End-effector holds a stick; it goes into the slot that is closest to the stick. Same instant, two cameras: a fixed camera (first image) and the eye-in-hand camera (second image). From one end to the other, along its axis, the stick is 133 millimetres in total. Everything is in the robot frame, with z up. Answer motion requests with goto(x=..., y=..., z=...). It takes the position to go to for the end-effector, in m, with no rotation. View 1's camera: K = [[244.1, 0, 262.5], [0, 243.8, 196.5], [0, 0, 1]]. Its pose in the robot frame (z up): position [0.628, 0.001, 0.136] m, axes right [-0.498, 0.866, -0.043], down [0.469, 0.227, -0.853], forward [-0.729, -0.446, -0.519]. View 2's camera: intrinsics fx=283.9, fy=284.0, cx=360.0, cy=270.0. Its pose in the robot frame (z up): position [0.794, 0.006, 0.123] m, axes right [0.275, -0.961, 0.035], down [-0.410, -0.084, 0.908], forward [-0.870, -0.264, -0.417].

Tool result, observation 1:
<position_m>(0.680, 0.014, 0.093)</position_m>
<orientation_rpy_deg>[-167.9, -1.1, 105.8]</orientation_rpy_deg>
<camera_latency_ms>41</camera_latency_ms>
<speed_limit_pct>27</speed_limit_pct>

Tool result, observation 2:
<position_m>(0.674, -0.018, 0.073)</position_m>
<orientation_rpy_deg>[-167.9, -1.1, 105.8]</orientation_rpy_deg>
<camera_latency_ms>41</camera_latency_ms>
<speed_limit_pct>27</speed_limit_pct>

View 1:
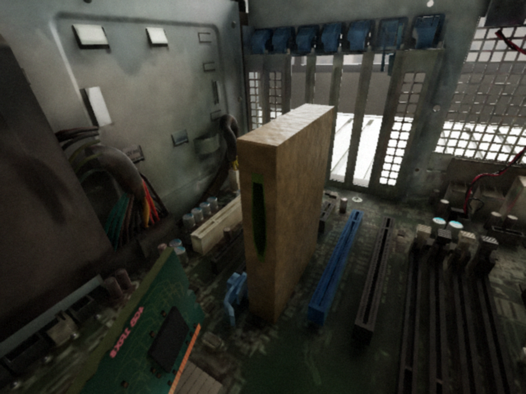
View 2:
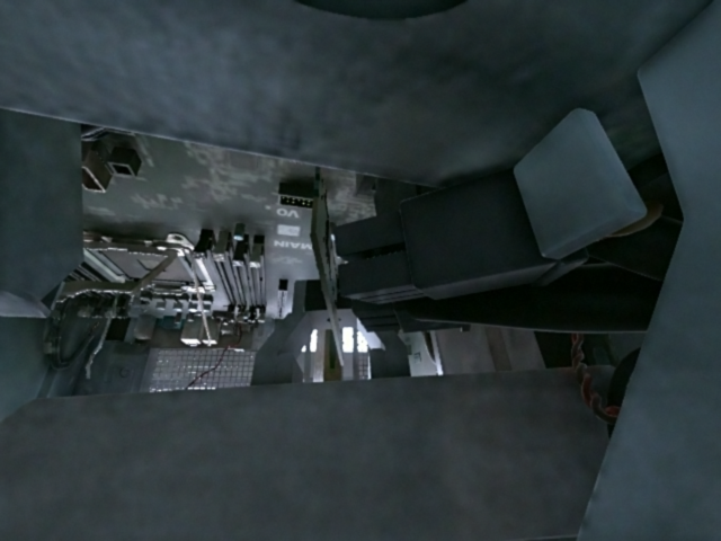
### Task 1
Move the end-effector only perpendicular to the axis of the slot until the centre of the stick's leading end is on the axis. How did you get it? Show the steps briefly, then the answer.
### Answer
Now at (0.674, -0.018, 0.073)
Move by (0.000, 0.000, -0.003)
x: 0.674 + 0.000 = 0.674
y: -0.018 + 0.000 = -0.018
z: 0.073 - 0.003 = 0.070
Answer: goto(x=0.674, y=-0.018, z=0.070)
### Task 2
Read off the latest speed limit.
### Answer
27%
